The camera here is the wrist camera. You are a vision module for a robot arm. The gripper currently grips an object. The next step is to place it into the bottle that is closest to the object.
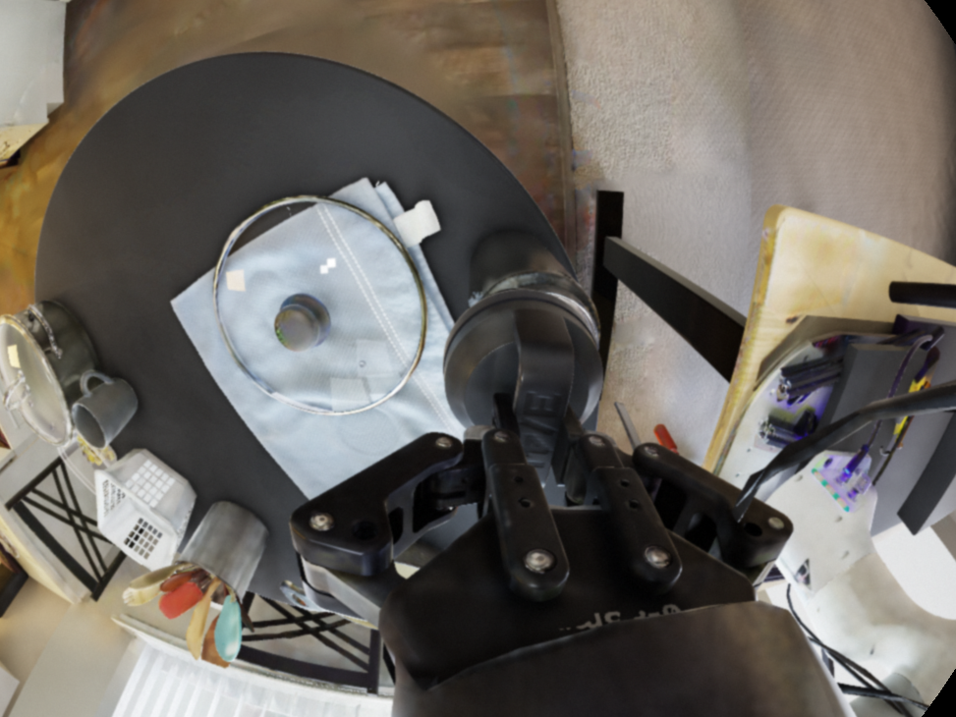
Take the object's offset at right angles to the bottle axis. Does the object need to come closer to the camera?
No.
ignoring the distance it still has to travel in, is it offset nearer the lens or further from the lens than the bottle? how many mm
nearer the lens, 11 mm
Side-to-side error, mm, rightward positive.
-11 mm
